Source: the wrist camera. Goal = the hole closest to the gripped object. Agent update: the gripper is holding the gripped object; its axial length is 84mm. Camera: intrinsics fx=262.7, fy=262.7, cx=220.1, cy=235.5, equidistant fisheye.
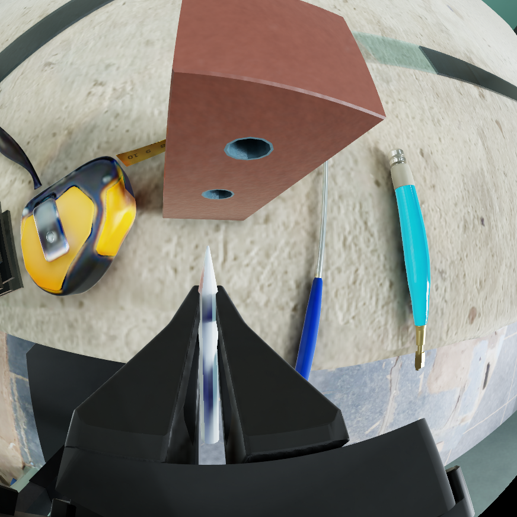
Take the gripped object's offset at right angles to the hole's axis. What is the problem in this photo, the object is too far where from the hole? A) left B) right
A
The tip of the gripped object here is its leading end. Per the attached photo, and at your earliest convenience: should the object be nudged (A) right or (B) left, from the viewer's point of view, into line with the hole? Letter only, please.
A
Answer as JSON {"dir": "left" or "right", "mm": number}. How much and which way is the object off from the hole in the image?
{"dir": "left", "mm": 4.4}
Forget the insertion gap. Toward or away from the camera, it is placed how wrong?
Too much toward the camera
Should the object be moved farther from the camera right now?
Yes
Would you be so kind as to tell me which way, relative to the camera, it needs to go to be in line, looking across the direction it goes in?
Away from the camera
